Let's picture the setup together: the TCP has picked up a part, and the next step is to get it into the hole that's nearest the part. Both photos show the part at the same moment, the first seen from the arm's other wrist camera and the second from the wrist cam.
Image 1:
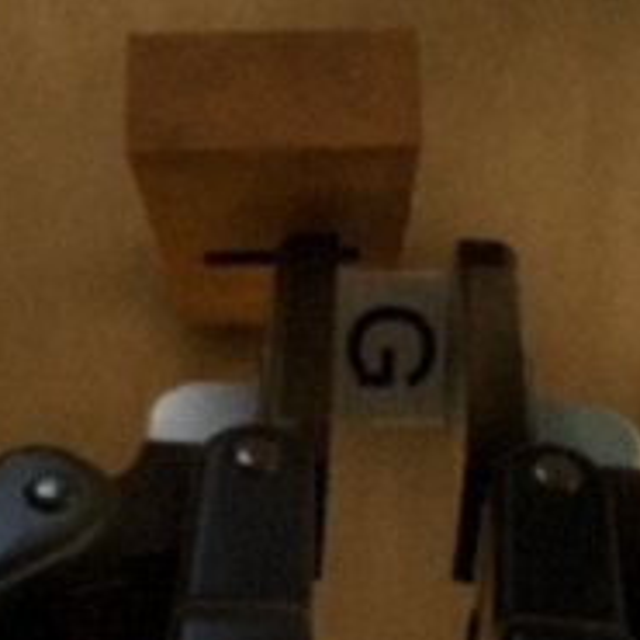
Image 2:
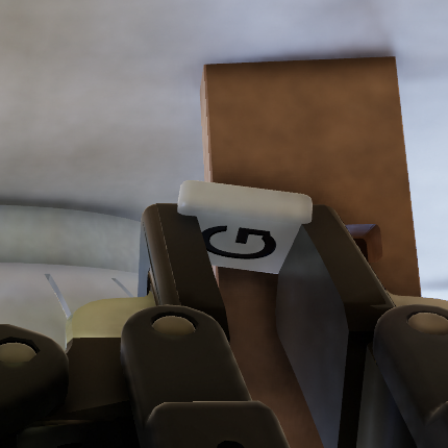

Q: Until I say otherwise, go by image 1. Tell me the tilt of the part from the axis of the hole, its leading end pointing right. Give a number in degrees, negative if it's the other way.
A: 4
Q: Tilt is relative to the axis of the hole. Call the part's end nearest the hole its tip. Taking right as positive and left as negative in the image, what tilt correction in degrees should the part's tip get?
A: -4°
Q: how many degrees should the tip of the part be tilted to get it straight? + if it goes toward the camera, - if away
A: -15°
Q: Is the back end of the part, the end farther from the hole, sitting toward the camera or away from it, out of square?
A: Away from it
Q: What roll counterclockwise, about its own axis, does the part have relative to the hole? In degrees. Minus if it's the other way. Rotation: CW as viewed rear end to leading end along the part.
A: -9
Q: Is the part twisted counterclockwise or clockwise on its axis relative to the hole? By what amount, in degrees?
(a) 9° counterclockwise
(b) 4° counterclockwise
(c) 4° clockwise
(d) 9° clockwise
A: d
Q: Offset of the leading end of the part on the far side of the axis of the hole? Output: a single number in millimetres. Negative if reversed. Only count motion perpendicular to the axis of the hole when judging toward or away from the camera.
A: -2
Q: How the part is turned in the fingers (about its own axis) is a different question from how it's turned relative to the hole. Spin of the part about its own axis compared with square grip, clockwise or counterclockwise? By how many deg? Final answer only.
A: Clockwise, 9°
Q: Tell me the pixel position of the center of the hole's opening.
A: (281, 257)
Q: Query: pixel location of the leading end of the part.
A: (390, 271)
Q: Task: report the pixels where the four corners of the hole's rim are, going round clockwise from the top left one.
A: (199, 251), (361, 247), (360, 262), (203, 266)
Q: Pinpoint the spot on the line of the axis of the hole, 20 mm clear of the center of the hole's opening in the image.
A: (284, 409)
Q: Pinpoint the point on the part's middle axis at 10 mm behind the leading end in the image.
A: (387, 349)
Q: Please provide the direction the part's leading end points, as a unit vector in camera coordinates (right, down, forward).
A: [0.03, -0.99, 0.10]
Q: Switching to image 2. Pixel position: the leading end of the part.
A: (230, 256)
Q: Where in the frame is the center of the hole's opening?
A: (316, 244)
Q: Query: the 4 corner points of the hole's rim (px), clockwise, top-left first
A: (250, 227), (379, 223), (383, 262), (252, 266)
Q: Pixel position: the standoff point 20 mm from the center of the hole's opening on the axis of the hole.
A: (337, 217)
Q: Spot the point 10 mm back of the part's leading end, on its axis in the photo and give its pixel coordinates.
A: (238, 228)
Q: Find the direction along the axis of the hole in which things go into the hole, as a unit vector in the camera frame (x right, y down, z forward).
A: [0.07, 0.28, 0.96]
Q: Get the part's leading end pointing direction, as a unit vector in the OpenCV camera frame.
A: [0.01, 0.52, 0.85]
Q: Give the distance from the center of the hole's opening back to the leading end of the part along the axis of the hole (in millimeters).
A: 3 mm
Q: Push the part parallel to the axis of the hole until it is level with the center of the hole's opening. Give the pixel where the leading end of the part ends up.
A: (229, 260)
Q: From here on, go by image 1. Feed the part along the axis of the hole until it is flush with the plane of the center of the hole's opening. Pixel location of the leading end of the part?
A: (389, 249)
